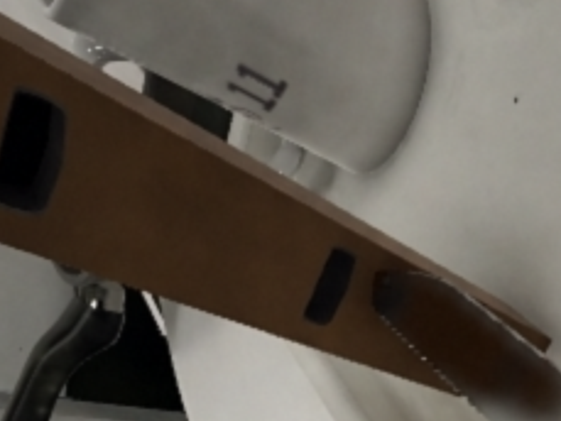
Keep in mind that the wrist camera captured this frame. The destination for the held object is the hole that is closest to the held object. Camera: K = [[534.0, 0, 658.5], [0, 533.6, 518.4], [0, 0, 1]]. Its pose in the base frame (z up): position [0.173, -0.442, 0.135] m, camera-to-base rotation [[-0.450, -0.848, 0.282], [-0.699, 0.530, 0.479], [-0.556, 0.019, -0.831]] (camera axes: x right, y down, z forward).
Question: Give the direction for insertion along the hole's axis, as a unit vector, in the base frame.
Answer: [0.94, 0.35, 0.00]
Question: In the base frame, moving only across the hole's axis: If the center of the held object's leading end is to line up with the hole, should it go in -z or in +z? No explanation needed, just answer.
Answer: +z
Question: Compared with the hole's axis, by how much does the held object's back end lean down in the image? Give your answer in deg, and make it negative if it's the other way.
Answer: 0
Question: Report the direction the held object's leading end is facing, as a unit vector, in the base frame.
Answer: [0.93, 0.37, 0.02]
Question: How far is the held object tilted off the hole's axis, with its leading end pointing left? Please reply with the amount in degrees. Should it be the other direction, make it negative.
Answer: 2
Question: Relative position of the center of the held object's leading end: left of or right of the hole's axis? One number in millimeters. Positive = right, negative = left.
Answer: 10.0
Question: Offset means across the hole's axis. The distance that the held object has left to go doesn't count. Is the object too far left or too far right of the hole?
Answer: right
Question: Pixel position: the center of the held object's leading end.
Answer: (375, 277)
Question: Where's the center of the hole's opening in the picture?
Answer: (331, 288)
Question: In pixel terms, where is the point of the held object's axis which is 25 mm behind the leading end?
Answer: (428, 322)
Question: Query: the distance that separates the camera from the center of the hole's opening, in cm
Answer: 15.5 cm
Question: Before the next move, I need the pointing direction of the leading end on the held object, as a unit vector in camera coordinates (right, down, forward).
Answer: [-0.69, -0.59, 0.42]
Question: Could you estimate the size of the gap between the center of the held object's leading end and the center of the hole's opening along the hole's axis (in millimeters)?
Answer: 1.1
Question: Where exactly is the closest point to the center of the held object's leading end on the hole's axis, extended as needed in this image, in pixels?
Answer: (333, 290)
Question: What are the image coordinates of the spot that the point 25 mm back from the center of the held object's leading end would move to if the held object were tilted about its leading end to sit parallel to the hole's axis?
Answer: (425, 323)
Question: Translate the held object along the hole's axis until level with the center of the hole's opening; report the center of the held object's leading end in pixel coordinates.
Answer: (374, 275)
